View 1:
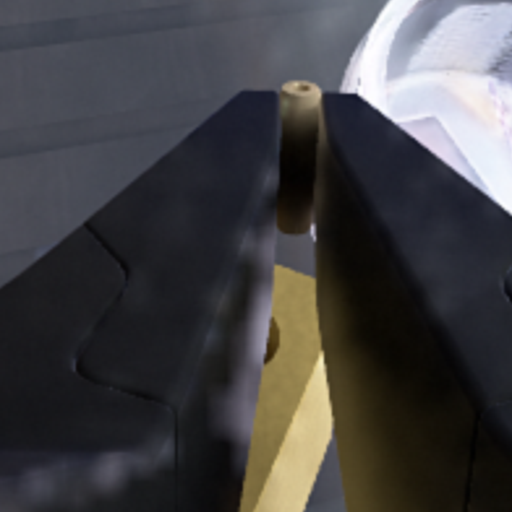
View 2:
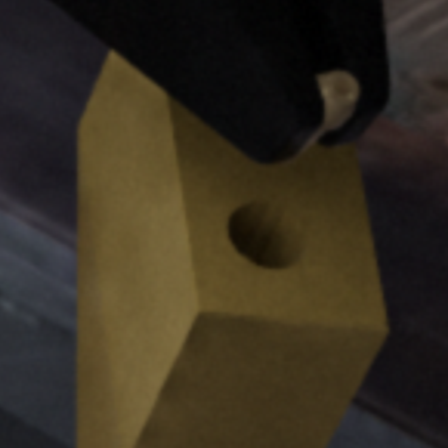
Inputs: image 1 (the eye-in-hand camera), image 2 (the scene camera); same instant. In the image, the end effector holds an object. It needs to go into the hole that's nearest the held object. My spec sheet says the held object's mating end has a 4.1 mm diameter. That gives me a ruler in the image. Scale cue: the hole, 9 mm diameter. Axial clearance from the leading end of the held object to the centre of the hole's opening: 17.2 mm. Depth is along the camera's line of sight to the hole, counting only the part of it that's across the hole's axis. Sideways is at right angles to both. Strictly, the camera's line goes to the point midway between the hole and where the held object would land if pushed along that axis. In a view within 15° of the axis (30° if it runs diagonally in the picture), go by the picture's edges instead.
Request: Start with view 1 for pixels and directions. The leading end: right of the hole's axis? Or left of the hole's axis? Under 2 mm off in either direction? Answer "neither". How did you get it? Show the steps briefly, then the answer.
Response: Leading end at (293, 225), hole at (240, 336)
Gap along the axis ≈ 17.2 mm
Pushed straight in, it lands at (285, 335)
Its miss has a component of 44.6 px right
Scale that way ≈ 8.76 px/mm
Offset = 44.6 / 8.76 = 5.1 mm
Answer: right

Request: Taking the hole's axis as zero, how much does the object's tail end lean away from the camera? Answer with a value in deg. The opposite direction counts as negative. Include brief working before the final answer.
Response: Leading end at (293, 225)
10 mm back along its center line: (298, 138)
If it were straight, that would be at (299, 153)
The difference has a component of 18.0 px away from the camera
At about 6.72 px/mm, that's 18.0 / 6.72 = 2.7 mm
Its tail end leans asin(2.7 / 10) = 16° that way, so its leading end points towards the camera
Answer: 16
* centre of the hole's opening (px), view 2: (267, 235)
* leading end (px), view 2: (277, 148)
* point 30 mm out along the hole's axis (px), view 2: (354, 58)
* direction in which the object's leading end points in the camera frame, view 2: [-0.40, 0.37, 0.84]
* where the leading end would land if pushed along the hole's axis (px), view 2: (229, 248)
